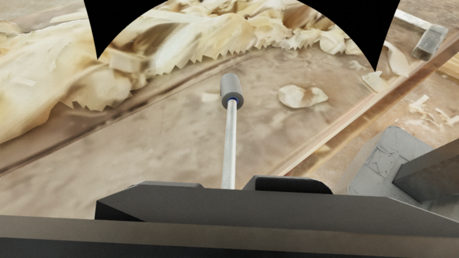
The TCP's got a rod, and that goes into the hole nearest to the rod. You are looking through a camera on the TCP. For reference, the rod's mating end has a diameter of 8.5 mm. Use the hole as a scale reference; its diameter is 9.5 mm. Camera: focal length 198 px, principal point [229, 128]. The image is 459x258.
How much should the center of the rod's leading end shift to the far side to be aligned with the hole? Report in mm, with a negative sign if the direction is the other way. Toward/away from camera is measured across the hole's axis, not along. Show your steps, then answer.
Leading end at [232, 102], hole at [232, 101]
Gap along the axis ≈ 1.7 mm
Pushed straight in, it lands at [232, 101]
Its miss has a component of 0.4 px to the near side
Scale that way ≈ 0.9 px/mm
Offset = 0.4 / 0.9 = 0.4 mm
Final answer: 0.4
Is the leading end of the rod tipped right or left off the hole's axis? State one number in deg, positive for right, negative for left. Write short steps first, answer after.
Leading end at [232, 102]
50 mm back along its center line: [230, 140]
If it were straight, that would be at [237, 138]
The difference has a component of 7.7 px left
At about 1.33 px/mm, that's 7.7 / 1.33 = 5.8 mm
Its back end leans asin(5.8 / 50) = 7° that way, so its leading end points right
Final answer: 7
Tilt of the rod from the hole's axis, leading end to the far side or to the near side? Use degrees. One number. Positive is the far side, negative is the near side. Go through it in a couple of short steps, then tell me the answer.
If it were straight, the rod would be seen about 33° from end-on
It's seen about 35° from end-on
Its back end leans 35 - 33 = 2° to the far side, so its leading end points to the near side
Final answer: -2
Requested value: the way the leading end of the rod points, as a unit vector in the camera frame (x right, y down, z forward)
[0.04, -0.68, 0.73]
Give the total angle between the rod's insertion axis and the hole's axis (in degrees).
7 degrees
